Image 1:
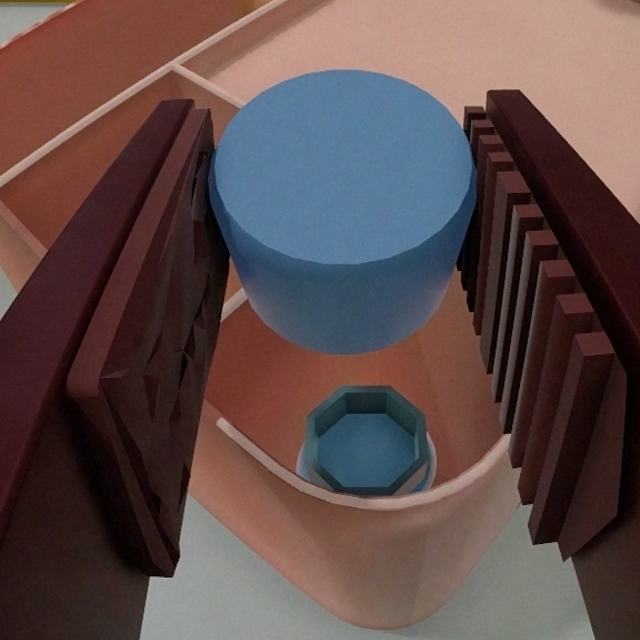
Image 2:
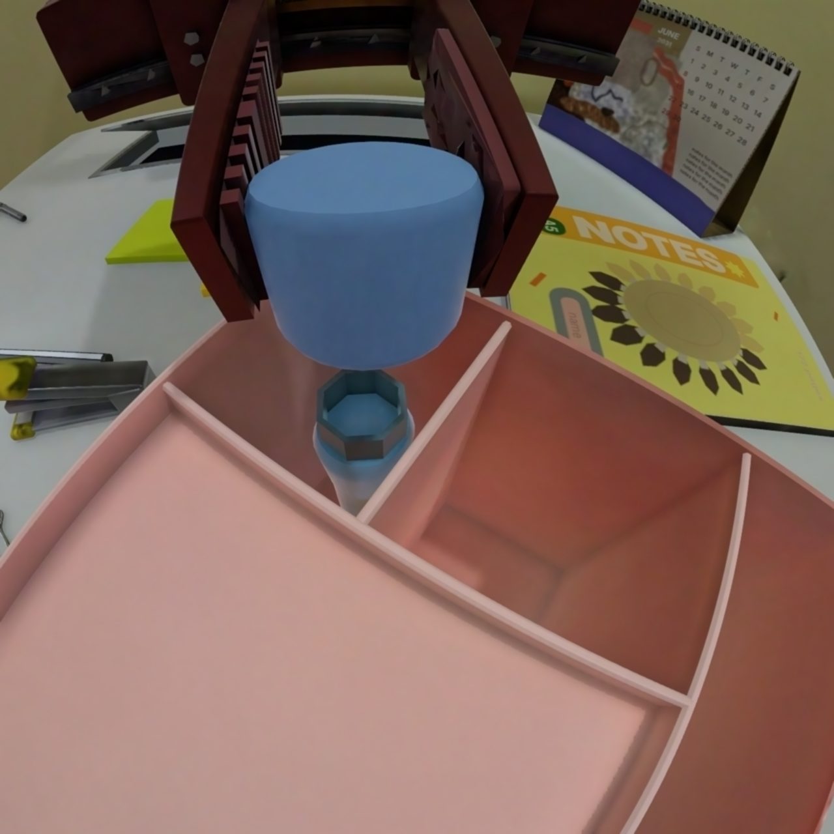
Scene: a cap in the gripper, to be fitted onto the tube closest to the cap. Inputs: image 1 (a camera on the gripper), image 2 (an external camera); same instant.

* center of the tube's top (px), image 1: (366, 438)
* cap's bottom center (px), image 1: (345, 267)
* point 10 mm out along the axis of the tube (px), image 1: (365, 411)
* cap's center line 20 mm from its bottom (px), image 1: (343, 161)
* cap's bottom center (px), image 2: (368, 311)
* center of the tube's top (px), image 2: (361, 402)
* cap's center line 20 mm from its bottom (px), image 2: (362, 176)
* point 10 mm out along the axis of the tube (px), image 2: (359, 372)
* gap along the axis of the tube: 33.9 mm
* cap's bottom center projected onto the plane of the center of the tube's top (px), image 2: (373, 434)
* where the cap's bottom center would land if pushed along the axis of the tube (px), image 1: (353, 393)
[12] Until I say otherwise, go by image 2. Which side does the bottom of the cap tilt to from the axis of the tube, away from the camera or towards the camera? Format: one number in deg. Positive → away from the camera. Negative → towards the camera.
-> -6
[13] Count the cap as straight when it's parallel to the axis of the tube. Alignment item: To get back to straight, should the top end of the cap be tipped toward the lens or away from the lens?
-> The top end should be tipped 6° toward the lens.
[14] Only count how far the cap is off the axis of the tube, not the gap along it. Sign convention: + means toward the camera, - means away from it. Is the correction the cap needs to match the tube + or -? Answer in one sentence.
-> The correction is -.
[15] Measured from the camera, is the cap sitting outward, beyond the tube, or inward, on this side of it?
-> Inward
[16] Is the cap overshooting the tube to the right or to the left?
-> right
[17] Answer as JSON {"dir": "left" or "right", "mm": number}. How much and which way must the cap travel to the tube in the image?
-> {"dir": "left", "mm": 2.1}
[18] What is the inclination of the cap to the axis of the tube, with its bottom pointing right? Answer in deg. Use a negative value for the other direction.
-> 1
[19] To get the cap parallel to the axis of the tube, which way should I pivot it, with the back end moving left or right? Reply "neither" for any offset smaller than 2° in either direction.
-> neither
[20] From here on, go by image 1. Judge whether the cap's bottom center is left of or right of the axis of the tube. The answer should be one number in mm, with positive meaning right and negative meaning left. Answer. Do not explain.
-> -1.8
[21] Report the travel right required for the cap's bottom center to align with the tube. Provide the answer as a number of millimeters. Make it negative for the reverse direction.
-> 1.8
